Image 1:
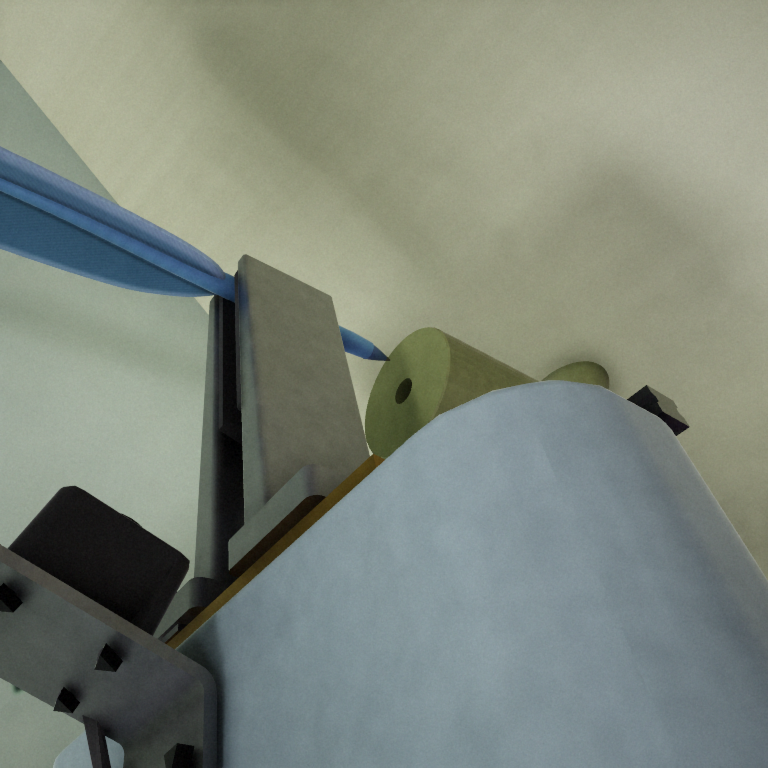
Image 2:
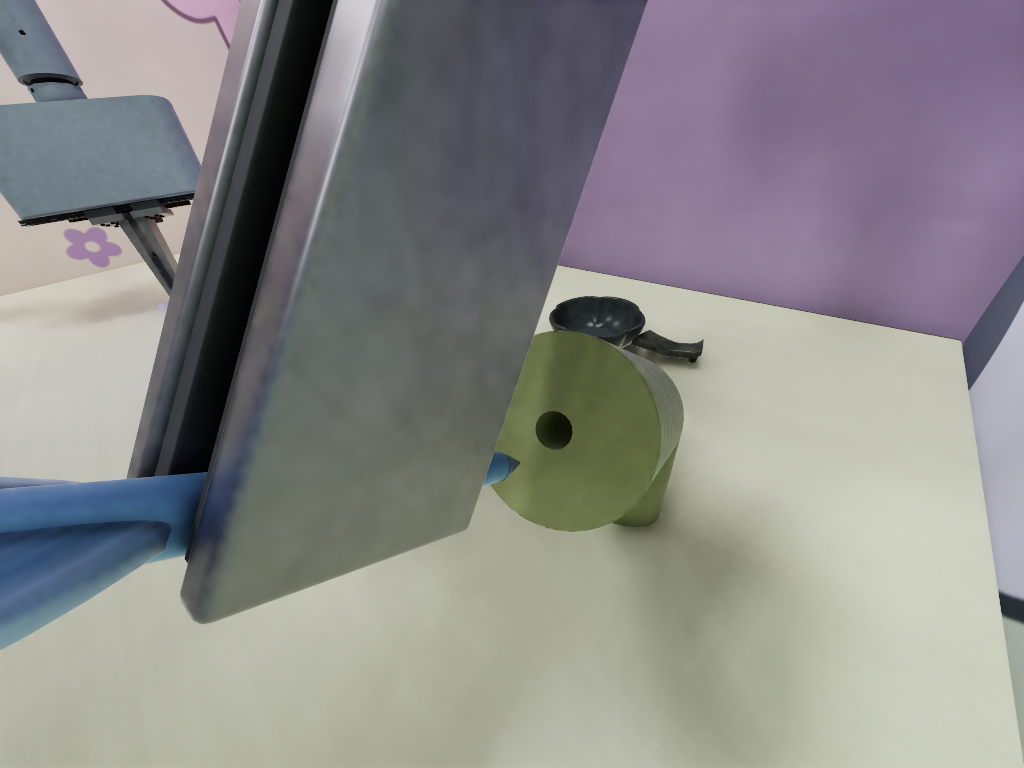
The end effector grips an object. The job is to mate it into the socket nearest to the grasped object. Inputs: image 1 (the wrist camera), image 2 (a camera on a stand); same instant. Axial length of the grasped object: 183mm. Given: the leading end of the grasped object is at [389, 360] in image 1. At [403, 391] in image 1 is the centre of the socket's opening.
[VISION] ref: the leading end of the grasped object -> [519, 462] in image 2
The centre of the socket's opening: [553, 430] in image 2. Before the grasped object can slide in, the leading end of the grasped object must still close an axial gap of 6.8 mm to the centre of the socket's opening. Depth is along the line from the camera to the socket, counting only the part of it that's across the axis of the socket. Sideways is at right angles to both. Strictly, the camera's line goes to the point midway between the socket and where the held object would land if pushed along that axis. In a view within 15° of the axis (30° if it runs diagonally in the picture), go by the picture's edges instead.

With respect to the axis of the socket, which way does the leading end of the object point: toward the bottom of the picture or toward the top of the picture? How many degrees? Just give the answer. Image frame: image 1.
1 degree up

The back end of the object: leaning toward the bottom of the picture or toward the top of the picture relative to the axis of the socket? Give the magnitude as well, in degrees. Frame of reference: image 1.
1 degree down

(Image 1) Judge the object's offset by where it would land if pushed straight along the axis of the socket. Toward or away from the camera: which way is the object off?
Away from the camera

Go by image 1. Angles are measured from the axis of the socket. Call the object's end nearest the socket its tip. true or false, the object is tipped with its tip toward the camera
false

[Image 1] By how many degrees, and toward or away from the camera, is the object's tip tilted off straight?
5 degrees, away from the camera.

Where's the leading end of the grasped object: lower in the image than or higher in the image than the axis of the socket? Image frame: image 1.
Higher

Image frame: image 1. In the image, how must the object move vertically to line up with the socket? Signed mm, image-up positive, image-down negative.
-7 mm
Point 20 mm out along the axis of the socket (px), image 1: [351, 367]
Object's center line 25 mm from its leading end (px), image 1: [326, 332]
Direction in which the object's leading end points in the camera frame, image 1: [0.79, 0.32, 0.53]
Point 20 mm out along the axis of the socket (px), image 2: [510, 441]
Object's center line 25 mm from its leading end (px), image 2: [445, 475]
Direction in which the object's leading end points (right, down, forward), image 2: [0.49, 0.11, 0.86]
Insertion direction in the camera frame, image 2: [0.49, 0.01, 0.87]
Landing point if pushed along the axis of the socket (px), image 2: [532, 457]
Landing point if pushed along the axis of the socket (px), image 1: [406, 368]
